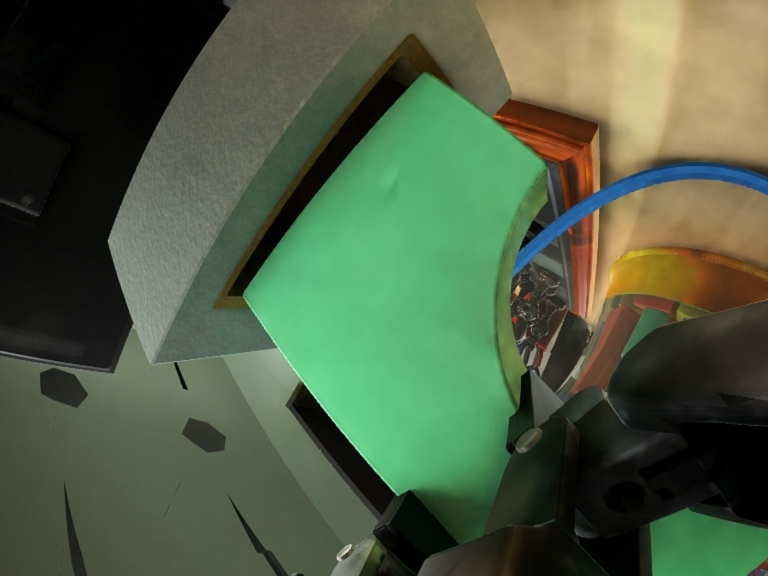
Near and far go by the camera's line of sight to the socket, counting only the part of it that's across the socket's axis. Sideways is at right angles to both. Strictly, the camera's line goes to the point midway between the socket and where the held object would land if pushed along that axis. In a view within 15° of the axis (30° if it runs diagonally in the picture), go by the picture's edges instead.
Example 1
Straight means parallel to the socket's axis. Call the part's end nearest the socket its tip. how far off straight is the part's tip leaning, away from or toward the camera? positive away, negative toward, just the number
-4°
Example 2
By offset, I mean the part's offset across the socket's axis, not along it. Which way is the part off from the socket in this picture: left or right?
right
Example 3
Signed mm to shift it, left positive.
2 mm
